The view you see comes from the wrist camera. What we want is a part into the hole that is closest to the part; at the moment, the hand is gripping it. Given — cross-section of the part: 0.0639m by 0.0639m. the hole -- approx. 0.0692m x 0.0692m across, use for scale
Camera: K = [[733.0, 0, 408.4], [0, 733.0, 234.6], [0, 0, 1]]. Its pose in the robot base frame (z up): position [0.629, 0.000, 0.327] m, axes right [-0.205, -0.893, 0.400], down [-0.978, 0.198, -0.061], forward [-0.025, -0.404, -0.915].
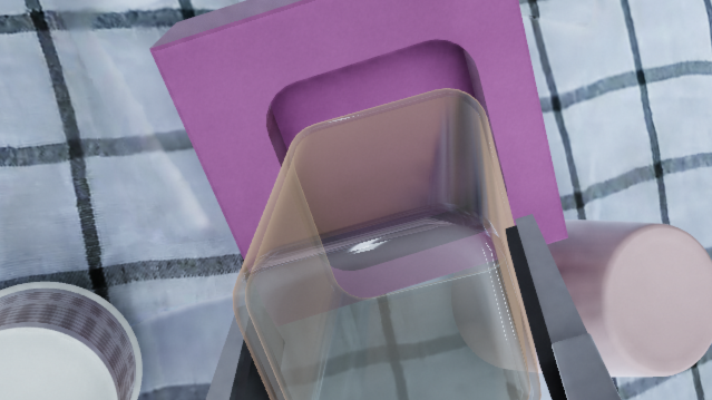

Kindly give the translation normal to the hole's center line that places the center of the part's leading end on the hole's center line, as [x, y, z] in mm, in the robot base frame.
[8.3, 2.6, 3.1]
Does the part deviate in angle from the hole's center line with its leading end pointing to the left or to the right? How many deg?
right, 6.7°
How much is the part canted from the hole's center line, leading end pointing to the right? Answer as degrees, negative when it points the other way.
+6.7
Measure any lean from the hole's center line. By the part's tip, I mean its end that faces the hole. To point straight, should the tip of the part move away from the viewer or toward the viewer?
toward
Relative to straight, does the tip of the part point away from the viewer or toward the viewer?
away
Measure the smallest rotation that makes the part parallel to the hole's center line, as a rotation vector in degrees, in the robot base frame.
[6, -3, 4]
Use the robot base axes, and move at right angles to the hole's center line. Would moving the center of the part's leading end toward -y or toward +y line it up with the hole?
+y
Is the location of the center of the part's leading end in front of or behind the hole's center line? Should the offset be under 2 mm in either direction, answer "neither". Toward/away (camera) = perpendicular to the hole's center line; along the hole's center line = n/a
behind
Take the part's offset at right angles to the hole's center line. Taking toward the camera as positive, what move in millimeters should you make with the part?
9.2 mm
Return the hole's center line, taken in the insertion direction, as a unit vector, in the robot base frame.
[0.42, -0.35, -0.84]
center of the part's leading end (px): [404, 201]
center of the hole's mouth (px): [391, 162]
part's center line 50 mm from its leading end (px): [398, 270]
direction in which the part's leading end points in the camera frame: [0.02, -0.39, 0.92]
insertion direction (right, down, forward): [-0.11, -0.43, 0.90]
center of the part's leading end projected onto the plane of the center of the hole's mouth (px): [400, 187]
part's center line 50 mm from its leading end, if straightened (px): [423, 277]
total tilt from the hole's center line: 8.0°
